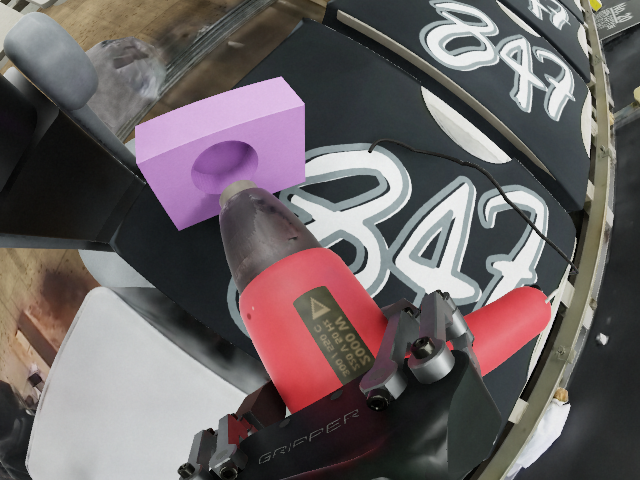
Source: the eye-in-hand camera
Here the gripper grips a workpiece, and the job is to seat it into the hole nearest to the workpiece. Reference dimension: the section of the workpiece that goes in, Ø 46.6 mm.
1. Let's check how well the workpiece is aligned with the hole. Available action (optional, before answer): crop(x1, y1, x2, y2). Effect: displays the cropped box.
crop(100, 70, 440, 410)
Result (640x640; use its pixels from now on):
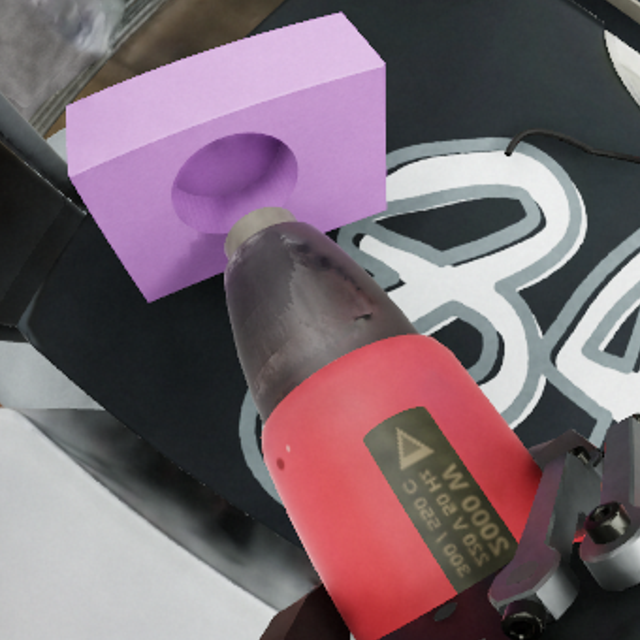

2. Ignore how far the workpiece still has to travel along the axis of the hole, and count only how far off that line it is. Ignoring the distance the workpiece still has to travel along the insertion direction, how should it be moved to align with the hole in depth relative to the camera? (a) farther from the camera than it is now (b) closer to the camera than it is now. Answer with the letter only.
b

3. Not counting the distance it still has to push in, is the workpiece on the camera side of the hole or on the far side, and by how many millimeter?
On the far side, 17.3 mm.

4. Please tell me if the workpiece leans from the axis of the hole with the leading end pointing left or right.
left

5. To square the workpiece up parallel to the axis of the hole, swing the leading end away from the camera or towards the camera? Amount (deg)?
1 degree towards

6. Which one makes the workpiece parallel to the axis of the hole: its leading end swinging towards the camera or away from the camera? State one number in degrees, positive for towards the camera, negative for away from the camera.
+1

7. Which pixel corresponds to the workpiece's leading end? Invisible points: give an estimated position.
(260, 236)

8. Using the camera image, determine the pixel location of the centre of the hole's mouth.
(236, 186)

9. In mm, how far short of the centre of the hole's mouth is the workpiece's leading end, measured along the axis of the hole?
14.5 mm

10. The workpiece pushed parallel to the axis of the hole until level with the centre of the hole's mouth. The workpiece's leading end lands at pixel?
(250, 212)

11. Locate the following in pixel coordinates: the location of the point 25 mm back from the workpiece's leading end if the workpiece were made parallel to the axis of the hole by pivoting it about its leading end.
(279, 282)

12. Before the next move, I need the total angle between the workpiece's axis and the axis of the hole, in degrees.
5
